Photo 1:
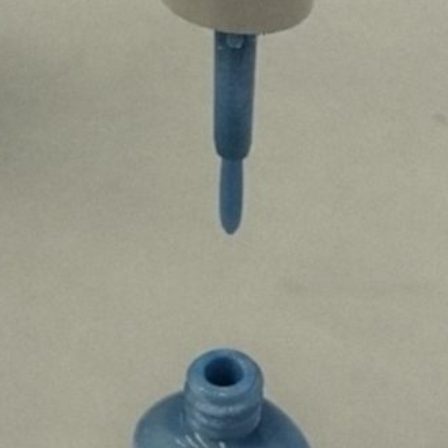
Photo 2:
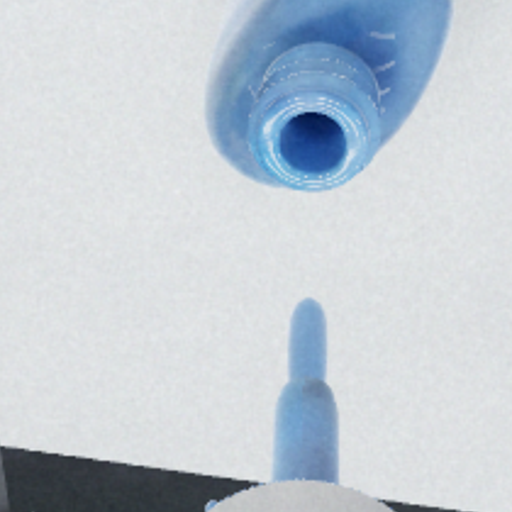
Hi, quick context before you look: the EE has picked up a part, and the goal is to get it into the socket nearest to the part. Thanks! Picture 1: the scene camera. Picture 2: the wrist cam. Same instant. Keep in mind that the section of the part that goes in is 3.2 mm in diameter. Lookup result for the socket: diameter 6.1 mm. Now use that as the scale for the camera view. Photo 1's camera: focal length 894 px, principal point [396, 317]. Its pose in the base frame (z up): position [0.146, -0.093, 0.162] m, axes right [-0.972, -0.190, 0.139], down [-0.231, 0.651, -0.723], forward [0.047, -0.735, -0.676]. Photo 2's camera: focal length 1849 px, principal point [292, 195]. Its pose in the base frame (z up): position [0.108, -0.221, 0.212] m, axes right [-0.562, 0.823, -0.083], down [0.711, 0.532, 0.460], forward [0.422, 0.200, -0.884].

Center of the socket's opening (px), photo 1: [224, 371]
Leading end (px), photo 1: [230, 231]
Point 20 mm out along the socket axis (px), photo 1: [225, 276]
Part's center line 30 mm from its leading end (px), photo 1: [235, 30]
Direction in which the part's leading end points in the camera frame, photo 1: [-0.15, 0.68, 0.72]
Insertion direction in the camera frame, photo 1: [-0.14, 0.72, 0.68]
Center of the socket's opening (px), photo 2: [312, 143]
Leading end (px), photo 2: [308, 304]
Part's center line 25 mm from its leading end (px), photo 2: [304, 495]
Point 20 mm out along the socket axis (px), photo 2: [295, 245]
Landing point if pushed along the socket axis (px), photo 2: [332, 143]
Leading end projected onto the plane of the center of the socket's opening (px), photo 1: [227, 379]
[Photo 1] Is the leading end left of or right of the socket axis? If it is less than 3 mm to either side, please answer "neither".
neither
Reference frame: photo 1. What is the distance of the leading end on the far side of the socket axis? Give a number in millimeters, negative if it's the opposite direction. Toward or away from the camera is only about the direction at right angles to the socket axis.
-1.8
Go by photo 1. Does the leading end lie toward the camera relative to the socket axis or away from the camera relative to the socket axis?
Toward
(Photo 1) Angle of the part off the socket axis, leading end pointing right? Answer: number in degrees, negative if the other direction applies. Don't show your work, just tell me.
-0.4
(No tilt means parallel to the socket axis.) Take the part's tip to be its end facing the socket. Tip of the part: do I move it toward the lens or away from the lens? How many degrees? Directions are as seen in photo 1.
Toward the lens, 3.6°
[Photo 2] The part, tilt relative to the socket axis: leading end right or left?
Left
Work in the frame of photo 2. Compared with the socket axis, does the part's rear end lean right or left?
Right
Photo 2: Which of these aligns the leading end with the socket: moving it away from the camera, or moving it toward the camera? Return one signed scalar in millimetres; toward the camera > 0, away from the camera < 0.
-0.3
